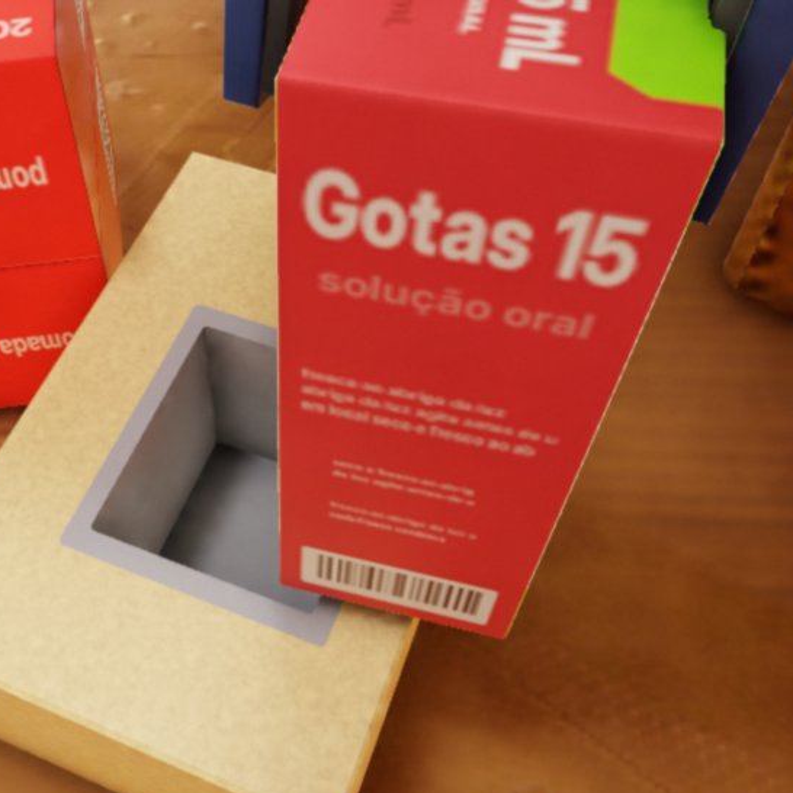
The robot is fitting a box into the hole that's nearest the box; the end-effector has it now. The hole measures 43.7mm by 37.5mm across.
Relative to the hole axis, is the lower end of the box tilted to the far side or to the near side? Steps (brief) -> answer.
If it were straight, the box would be seen about 29° from end-on
It's seen about 32° from end-on
Its upper end leans 32 - 29 = 3° to the far side, so its lower end points to the near side
=> Near side
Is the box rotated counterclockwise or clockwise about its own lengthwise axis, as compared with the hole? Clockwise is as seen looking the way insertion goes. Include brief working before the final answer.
Across its lower end, its midline runs from [310, 476] to [522, 524]
Matched to the hole, that would run from [314, 466] to [519, 535]
So it's rolled about 7° counterclockwise
=> Counterclockwise
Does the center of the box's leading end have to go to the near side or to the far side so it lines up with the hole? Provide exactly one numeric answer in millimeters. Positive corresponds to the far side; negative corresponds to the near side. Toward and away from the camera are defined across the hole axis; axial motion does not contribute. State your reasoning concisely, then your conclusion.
Lower end at [414, 499], hole at [253, 456]
Gap along the axis ≈ 2.4 mm
Pushed straight in, it lands at [412, 507]
Its miss has a component of 37.6 px to the near side
Scale that way ≈ 5.45 px/mm
Offset = 37.6 / 5.45 = 6.9 mm
=> 6.9
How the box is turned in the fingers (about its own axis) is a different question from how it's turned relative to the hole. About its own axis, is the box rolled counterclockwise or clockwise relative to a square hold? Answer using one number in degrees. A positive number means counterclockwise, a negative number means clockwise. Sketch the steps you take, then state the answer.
Across its lower end, its midline runs from [310, 476] to [522, 524]
Square in the fingers, that would run from [313, 466] to [519, 535]
So it's rolled about 7° counterclockwise
=> 7
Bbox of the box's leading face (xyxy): [278, 381, 537, 641]
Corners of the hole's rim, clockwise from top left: [204, 325], [405, 389], [311, 615], [89, 528]
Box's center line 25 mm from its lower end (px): [433, 404]
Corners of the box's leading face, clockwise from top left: [337, 381], [537, 421], [505, 641], [278, 586]
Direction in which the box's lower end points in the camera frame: [0.04, 0.58, 0.81]
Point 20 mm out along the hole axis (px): [249, 386]
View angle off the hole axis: 31°
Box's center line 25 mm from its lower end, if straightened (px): [433, 411]
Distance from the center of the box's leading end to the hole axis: 26.8 mm
